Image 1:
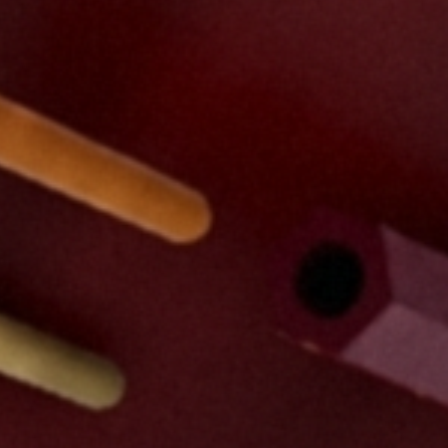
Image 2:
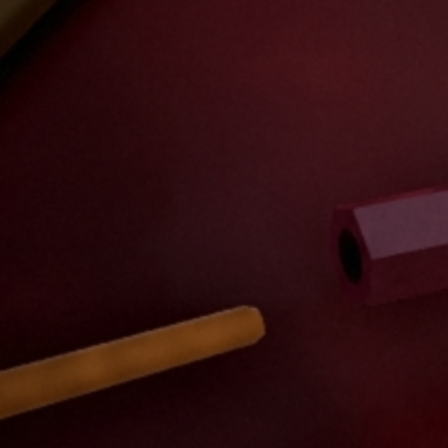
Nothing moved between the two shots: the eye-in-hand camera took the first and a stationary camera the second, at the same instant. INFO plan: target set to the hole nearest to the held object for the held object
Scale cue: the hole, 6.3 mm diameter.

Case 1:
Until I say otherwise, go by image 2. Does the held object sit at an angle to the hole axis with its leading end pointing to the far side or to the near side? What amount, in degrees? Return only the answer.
near side, 3°
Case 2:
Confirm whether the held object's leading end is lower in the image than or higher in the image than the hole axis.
lower
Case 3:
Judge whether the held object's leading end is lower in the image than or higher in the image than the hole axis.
lower
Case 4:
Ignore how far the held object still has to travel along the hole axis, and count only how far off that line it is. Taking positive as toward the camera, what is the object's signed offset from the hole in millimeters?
-4.3 mm
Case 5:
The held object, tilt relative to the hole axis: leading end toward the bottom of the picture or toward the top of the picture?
up
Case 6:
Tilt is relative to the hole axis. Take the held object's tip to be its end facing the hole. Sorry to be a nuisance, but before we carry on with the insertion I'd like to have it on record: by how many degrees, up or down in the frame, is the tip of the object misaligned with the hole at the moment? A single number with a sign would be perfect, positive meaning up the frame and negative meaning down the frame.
+3°
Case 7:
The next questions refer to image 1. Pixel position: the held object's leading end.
(195, 220)
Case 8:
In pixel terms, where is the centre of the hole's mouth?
(329, 279)
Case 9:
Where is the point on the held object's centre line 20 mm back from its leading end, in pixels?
(34, 146)
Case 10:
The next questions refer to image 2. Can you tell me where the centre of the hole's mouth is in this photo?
(350, 256)
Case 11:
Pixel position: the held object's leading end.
(259, 321)
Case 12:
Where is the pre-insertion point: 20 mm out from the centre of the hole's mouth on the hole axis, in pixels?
(174, 292)
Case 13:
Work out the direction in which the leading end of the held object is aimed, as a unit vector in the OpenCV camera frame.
[0.86, -0.25, 0.45]
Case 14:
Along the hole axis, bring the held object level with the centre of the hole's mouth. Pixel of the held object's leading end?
(346, 302)
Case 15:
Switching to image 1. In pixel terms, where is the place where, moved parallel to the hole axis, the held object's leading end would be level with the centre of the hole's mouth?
(264, 252)
